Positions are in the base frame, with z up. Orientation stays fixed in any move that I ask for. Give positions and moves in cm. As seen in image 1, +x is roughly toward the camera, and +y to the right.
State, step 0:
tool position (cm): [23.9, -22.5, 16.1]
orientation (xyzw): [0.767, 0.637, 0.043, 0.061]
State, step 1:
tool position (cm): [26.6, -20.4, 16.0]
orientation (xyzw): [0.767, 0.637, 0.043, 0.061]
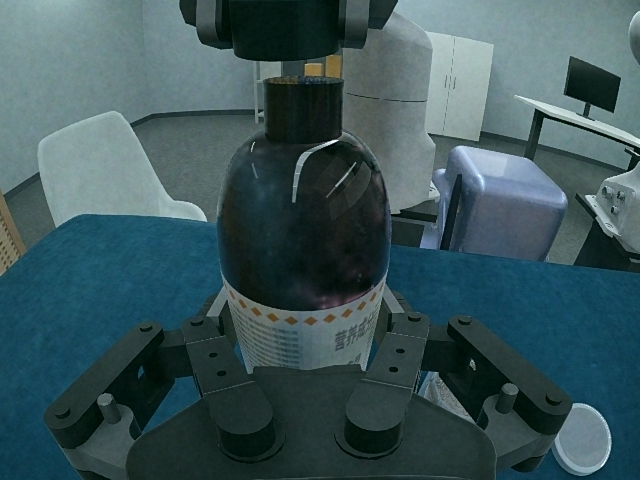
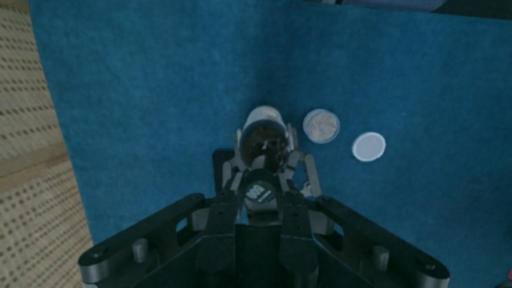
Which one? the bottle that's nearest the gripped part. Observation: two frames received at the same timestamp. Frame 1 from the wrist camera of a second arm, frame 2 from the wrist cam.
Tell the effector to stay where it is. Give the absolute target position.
[26.6, -20.4, 16.0]

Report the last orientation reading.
[0.767, 0.637, 0.043, 0.061]
